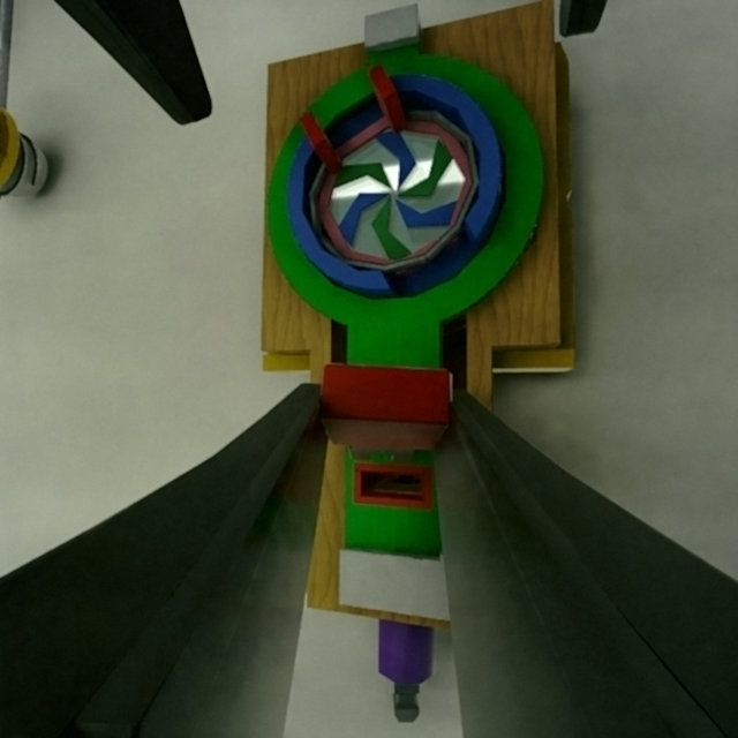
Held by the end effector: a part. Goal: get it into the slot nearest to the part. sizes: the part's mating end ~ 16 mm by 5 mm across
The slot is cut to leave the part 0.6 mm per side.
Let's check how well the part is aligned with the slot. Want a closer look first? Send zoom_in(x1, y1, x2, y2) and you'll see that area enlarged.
zoom_in(230, 340, 470, 580)
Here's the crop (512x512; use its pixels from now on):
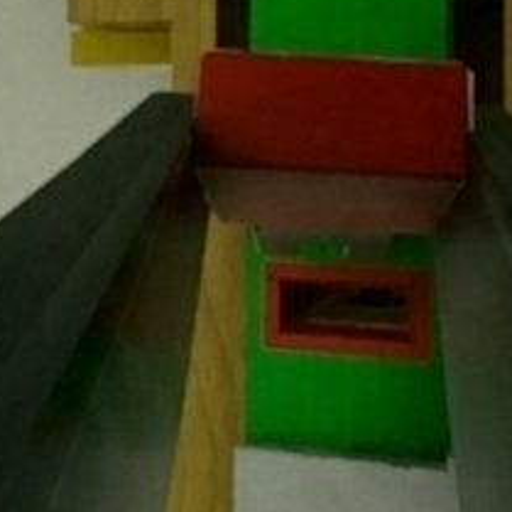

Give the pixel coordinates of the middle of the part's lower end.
(321, 244)

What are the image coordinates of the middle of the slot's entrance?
(344, 309)

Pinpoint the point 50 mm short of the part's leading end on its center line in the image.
(332, 118)

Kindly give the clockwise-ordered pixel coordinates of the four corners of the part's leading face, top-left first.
(267, 228), (377, 234), (376, 260), (266, 254)

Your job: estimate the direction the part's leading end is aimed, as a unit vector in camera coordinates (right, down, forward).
[0.01, 0.38, 0.92]

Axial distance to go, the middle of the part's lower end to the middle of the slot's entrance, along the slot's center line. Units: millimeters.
5 mm

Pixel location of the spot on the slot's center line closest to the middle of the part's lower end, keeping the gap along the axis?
(335, 316)

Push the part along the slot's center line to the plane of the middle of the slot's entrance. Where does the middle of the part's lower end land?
(330, 239)

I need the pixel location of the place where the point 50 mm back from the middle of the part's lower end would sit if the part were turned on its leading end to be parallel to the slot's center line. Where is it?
(160, 326)

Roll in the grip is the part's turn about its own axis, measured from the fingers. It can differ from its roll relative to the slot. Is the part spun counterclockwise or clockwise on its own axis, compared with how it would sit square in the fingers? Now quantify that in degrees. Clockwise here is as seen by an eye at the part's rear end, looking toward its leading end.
0°

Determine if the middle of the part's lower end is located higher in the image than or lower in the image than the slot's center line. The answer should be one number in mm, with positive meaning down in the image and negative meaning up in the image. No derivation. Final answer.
-9

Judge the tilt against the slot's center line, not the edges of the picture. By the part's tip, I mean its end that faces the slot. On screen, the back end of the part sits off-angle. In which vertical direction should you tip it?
Down

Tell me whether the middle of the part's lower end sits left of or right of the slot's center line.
Left

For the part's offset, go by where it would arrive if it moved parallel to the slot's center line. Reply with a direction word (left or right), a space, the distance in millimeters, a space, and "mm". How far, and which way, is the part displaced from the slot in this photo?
left 2 mm
